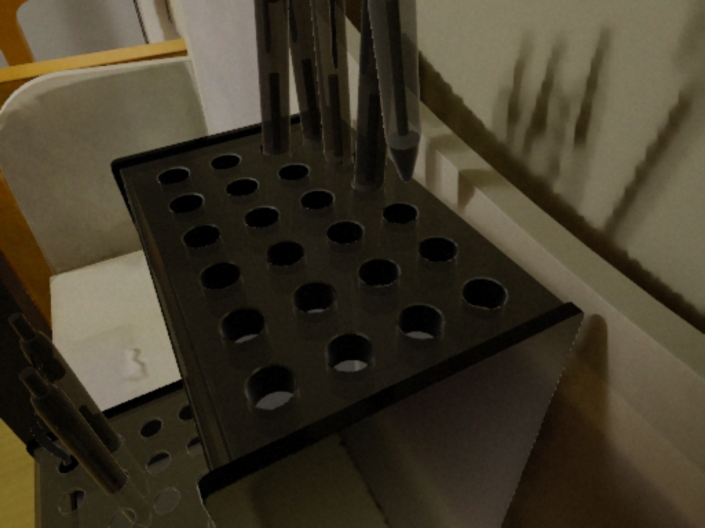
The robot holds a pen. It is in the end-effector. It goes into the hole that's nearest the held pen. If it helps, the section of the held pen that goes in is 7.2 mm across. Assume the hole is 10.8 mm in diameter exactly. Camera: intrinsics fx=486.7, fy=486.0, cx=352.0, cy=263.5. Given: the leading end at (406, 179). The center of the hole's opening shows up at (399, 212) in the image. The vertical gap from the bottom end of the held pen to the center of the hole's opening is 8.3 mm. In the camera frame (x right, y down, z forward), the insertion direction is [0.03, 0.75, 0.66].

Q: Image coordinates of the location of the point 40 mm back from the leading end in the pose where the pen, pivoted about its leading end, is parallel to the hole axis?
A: (413, 44)
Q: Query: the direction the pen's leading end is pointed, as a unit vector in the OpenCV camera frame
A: [0.15, 0.64, 0.75]
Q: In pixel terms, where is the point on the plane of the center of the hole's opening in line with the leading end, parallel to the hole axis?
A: (405, 202)
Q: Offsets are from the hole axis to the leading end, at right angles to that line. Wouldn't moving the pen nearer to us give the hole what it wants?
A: Yes
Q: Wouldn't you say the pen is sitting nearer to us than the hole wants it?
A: No
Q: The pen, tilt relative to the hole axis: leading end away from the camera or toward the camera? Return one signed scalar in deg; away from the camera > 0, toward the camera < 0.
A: 9
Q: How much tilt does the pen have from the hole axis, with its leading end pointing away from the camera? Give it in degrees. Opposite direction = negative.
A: 9
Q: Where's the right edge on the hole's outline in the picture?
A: (417, 213)
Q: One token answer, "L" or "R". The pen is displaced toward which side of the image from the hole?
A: R
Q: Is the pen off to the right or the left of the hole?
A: It's off to the right.
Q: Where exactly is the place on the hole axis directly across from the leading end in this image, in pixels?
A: (400, 190)
